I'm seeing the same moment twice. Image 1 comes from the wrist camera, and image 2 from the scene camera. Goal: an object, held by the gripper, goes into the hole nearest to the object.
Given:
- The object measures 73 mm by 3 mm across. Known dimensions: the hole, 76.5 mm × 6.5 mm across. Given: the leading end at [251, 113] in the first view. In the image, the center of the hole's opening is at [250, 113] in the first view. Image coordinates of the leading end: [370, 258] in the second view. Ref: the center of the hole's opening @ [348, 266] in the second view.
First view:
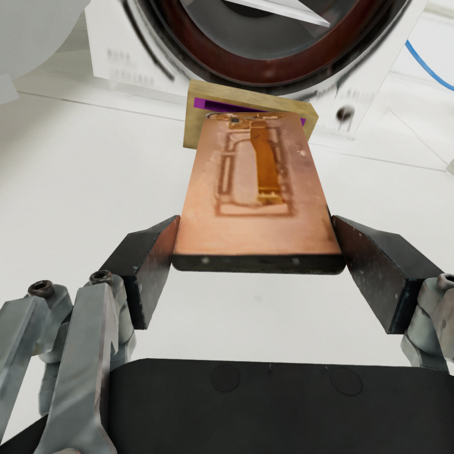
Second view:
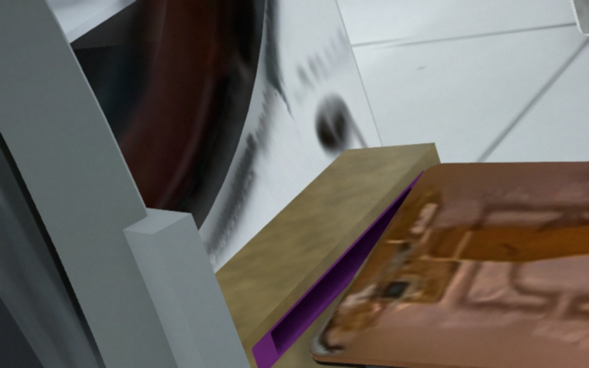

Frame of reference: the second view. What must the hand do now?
Swing the object's tail end 3.1° up in the image and 2.4° farther from the camera, pivoting on its leading end. Roll it 12.5° clockwise, as seen from its tail end. Shift the object 2 mm down in the image and 2 mm farther from the camera. Then guide it straight in.
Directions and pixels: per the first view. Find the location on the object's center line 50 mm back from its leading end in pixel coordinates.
[252, 146]
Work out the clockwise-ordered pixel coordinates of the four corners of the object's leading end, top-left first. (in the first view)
[208, 112], [295, 111], [294, 115], [208, 115]
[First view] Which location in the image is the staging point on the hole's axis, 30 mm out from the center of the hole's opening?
[254, 129]
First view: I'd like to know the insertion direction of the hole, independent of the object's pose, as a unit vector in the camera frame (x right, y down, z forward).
[-0.02, -0.71, 0.70]
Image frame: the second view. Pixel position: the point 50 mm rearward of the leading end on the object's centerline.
[544, 263]
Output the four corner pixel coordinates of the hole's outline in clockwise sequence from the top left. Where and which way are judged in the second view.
[410, 186], [417, 207], [278, 355], [270, 332]
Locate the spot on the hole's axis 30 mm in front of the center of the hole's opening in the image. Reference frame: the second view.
[450, 262]
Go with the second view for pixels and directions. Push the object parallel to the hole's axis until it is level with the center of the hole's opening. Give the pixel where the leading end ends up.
[343, 259]
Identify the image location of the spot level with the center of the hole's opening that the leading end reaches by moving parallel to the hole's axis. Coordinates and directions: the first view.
[250, 109]
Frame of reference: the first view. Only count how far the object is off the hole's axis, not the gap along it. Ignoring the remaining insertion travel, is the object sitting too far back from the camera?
No.
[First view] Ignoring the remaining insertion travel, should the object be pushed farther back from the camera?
Yes.
